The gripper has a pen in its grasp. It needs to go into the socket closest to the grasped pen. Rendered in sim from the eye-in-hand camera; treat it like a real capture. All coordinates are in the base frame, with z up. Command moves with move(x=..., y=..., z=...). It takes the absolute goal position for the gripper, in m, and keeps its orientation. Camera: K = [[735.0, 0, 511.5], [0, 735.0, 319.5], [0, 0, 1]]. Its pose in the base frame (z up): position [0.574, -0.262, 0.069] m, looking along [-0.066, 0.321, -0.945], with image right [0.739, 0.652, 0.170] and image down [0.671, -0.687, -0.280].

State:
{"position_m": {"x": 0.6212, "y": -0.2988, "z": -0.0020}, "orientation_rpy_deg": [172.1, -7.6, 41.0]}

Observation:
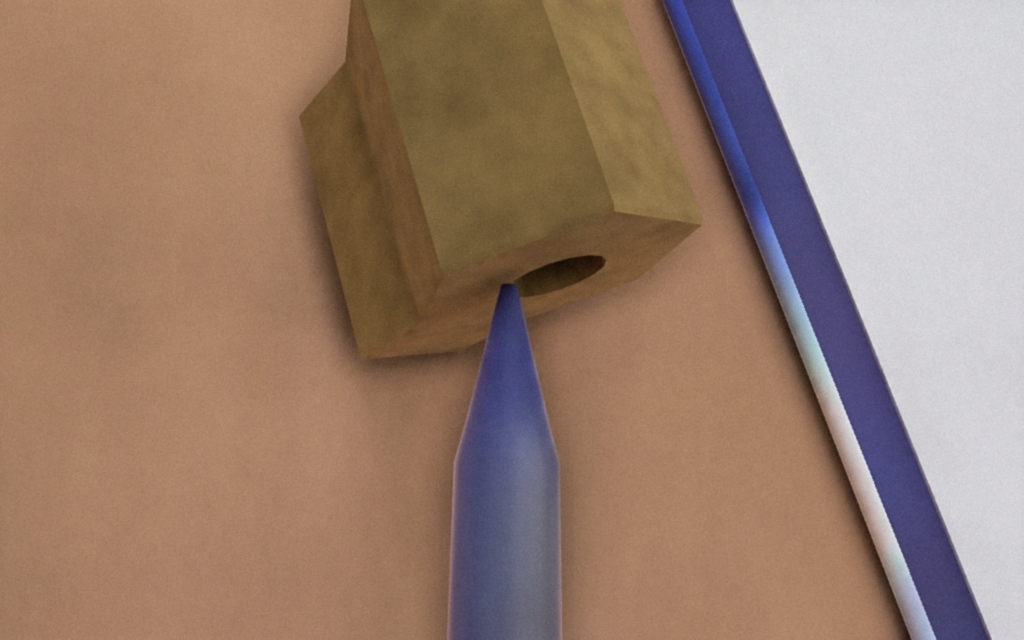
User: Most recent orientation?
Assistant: [172.1, -7.6, 41.0]
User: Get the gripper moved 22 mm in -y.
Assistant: move(x=0.6212, y=-0.3208, z=-0.0020)
